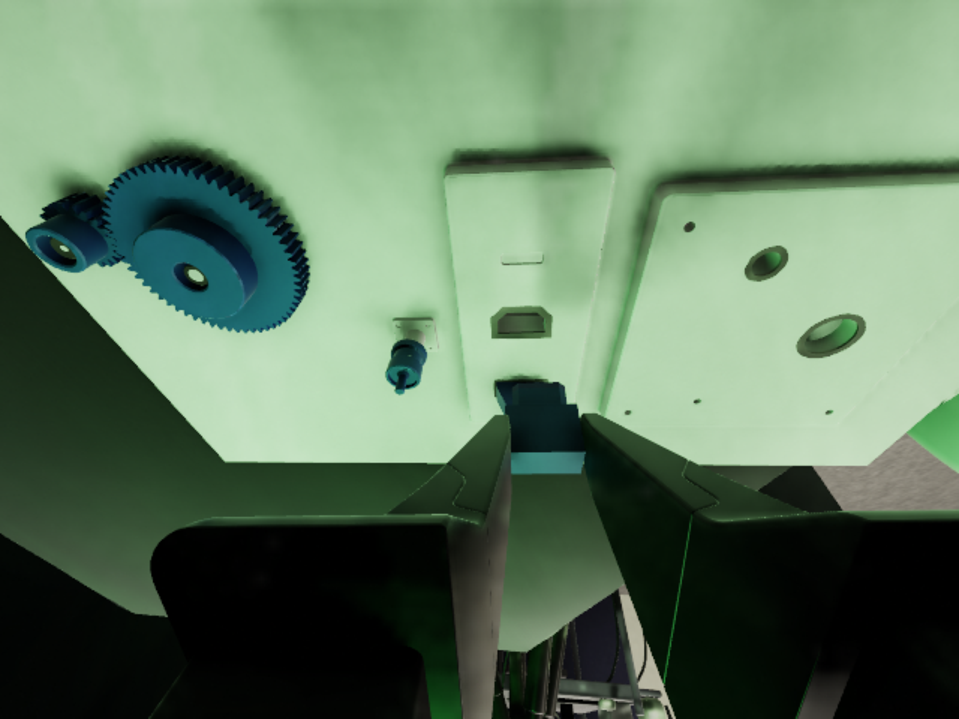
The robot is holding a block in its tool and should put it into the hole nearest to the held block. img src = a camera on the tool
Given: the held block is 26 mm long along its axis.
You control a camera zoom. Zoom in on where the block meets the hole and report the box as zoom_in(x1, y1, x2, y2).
zoom_in(390, 290, 630, 530)
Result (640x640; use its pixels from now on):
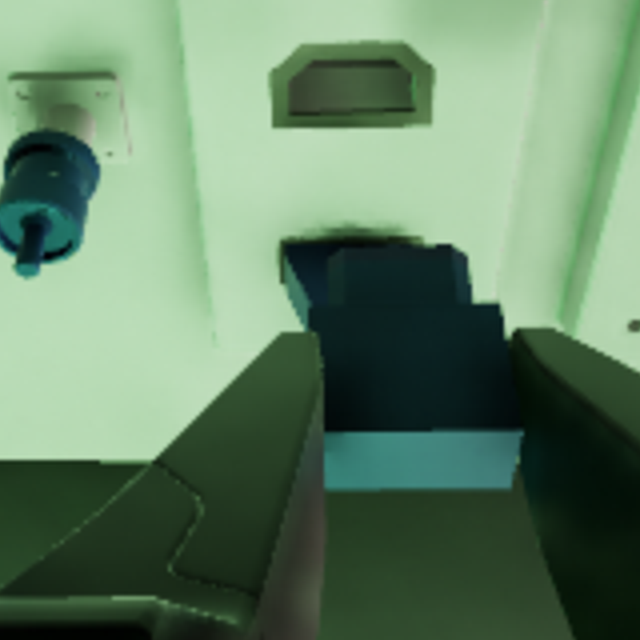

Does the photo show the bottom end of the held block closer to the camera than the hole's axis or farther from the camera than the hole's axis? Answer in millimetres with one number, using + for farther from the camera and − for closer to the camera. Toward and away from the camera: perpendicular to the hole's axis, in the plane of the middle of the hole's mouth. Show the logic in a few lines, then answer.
Leading end at [396, 266], hole at [352, 87]
Gap along the axis ≈ 33.2 mm
Pushed straight in, it lands at [379, 98]
Its miss has a component of 14.0 px farther from the camera
Scale that way ≈ 5.47 px/mm
Offset = 14.0 / 5.47 = 2.6 mm
=> +2.6

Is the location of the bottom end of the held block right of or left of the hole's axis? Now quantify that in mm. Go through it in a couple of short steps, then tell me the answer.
Leading end at [396, 266], hole at [352, 87]
Gap along the axis ≈ 33.2 mm
Pushed straight in, it lands at [379, 98]
Its miss has a component of 26.6 px right
Scale that way ≈ 6.95 px/mm
Offset = 26.6 / 6.95 = 3.8 mm
=> right, 3.8 mm

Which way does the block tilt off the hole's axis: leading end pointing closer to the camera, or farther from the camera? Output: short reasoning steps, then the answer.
If it were straight, the block would be seen about 47° from end-on
It's seen about 51° from end-on
Its tail end leans 51 - 47 = 4° farther from the camera, so its leading end points closer to the camera
=> closer
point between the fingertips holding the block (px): [394, 377]
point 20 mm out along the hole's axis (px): [358, 180]
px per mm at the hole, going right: 7.0
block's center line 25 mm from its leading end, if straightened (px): [414, 444]
